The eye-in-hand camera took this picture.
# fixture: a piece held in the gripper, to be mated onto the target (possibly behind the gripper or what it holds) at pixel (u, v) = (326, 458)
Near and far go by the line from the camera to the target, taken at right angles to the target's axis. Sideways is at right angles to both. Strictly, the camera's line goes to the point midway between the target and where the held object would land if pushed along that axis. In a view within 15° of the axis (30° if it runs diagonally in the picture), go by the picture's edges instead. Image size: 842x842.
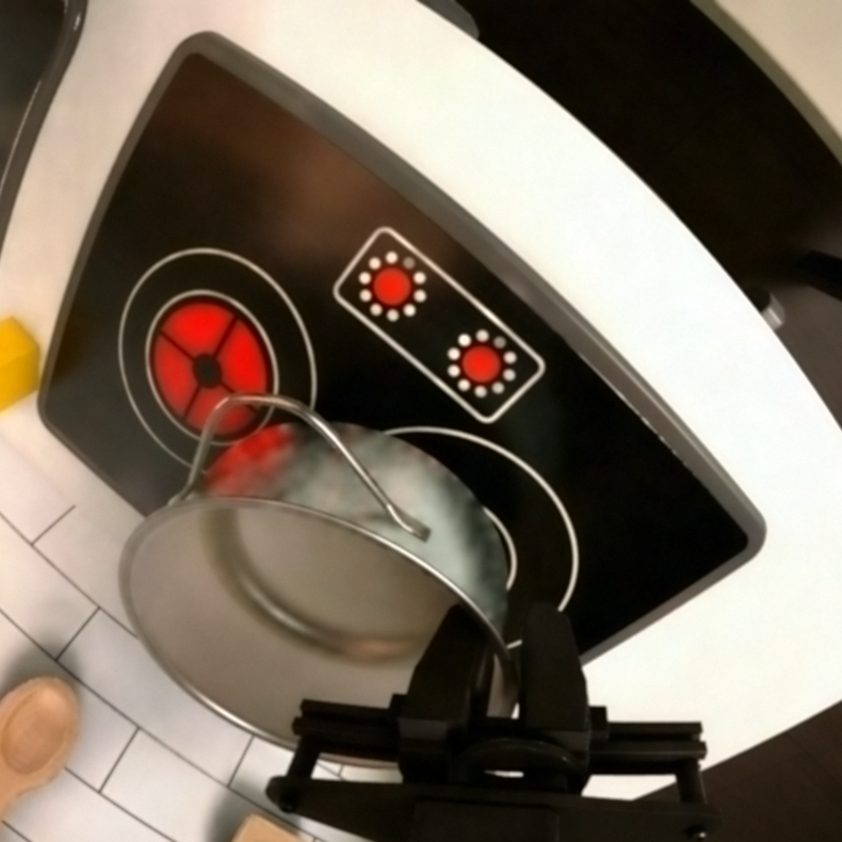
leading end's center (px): (352, 548)
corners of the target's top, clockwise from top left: (189, 47), (755, 543), (450, 731), (42, 415)
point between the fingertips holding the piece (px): (508, 627)
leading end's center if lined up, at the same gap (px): (301, 488)
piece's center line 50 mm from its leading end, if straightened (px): (293, 653)
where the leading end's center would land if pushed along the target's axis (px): (372, 514)
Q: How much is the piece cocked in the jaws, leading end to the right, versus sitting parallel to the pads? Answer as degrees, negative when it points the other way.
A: 1
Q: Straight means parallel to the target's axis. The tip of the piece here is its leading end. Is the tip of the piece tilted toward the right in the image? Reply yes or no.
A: no
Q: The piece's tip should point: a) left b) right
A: b
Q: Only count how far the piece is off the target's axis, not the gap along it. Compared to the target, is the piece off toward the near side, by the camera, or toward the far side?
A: Toward the far side, 8.5 mm.
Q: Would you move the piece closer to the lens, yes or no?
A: Yes
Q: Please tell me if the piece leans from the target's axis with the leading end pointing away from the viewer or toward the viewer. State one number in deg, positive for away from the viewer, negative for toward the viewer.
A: -3
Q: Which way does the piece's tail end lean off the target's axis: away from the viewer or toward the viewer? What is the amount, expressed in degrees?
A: away, 3°
